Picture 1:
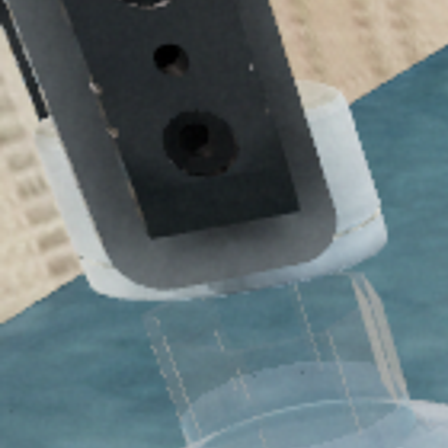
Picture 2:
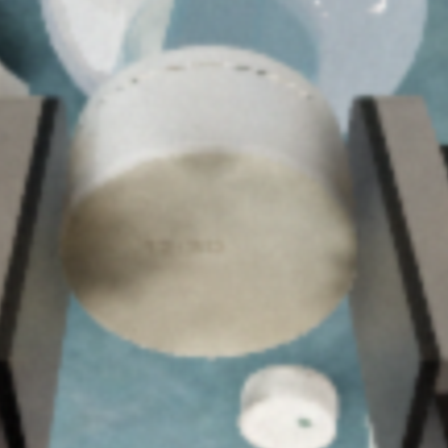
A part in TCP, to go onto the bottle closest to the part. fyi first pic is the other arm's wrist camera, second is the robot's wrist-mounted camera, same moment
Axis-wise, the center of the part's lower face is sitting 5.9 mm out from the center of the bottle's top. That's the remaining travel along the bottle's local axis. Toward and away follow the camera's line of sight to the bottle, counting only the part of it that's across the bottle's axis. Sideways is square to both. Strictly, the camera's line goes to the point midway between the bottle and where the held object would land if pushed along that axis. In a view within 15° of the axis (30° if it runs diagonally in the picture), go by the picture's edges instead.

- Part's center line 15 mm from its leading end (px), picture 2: (208, 250)
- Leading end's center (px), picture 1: (243, 260)
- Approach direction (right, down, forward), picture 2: [0.11, -0.65, 0.76]
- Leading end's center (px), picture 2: (207, 157)
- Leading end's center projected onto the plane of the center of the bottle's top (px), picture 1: (259, 307)
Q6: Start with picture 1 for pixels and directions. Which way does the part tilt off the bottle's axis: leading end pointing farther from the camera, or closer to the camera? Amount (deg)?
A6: Closer, 7 deg
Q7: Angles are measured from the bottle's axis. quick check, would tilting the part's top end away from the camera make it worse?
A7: yes
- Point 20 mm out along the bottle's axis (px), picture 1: (206, 141)
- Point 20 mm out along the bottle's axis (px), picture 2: (190, 243)
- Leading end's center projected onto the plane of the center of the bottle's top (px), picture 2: (212, 126)
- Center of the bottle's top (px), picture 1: (262, 307)
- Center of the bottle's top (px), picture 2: (210, 127)
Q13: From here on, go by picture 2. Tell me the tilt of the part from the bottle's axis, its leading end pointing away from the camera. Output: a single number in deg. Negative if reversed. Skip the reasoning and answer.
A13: 0
